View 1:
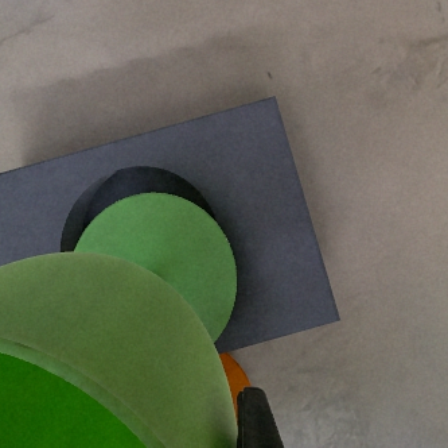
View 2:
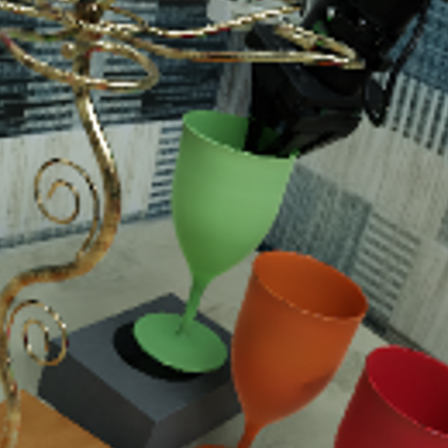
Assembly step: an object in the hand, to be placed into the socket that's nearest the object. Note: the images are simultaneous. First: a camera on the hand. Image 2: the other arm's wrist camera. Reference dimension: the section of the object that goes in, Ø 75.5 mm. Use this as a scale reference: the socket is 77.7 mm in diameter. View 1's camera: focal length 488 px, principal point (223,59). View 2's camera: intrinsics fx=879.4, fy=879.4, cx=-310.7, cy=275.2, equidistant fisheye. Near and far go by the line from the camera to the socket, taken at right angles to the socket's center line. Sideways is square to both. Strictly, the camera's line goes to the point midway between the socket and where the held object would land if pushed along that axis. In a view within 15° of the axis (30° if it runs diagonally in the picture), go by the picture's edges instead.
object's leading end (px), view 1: (152,279)
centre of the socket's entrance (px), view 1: (140,249)
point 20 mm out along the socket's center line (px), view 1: (130,260)
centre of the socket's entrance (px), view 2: (159,350)
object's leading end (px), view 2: (180,342)
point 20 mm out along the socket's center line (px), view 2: (167,328)
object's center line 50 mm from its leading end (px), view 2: (199,284)
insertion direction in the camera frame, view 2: [0.00, 0.86, 0.52]
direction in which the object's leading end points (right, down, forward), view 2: [-0.01, 0.86, 0.50]
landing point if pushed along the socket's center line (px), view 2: (175,356)
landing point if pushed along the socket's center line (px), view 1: (157,270)

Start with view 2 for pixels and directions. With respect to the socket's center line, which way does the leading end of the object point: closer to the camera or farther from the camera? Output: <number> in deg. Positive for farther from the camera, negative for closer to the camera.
-1

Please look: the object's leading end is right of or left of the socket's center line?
right

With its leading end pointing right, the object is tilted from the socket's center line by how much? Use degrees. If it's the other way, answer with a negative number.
0

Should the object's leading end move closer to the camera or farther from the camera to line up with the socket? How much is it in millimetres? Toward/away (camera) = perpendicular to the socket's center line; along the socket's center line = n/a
farther, 0.6 mm

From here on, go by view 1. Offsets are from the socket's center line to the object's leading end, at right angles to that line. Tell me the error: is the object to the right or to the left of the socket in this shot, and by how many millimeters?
To the right, 8.5 millimeters
